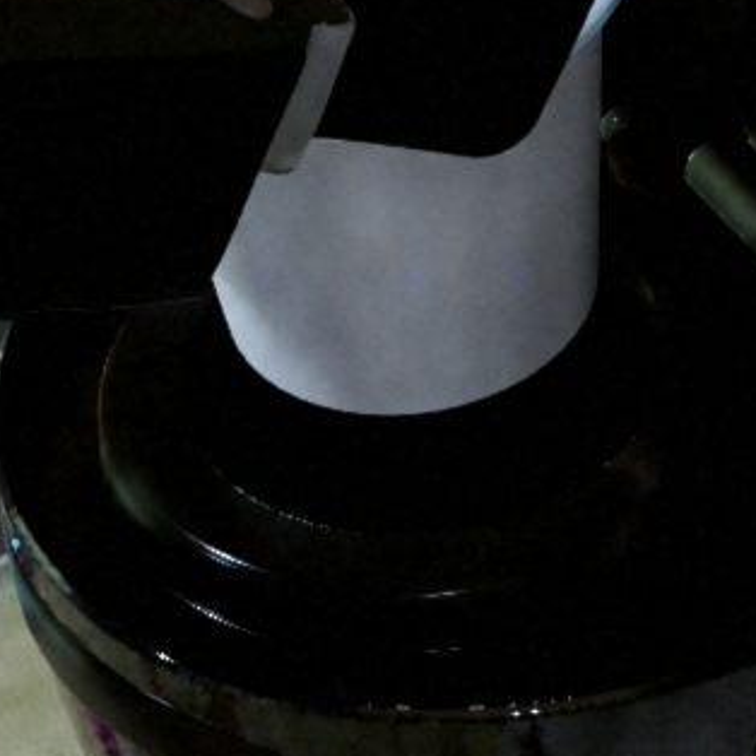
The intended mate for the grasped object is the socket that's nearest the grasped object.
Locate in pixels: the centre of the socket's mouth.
(424, 362)
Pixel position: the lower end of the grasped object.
(411, 285)
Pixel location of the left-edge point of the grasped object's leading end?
(225, 314)
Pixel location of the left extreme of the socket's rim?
(182, 398)
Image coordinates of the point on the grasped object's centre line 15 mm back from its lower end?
(393, 168)
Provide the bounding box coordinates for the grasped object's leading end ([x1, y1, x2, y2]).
[225, 159, 598, 416]
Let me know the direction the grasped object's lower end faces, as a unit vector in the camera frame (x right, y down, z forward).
[0.12, 0.76, 0.64]
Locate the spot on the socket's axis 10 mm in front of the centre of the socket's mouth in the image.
(412, 285)
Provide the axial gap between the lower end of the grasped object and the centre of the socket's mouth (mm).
6.5 mm
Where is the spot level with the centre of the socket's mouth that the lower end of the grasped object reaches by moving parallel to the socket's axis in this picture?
(419, 335)
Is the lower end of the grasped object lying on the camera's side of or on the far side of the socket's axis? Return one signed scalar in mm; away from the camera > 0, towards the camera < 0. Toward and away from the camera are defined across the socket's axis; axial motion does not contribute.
+3.9
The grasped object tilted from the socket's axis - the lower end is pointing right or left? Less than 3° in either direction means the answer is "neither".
neither
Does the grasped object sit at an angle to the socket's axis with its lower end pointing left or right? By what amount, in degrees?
right, 0.2°
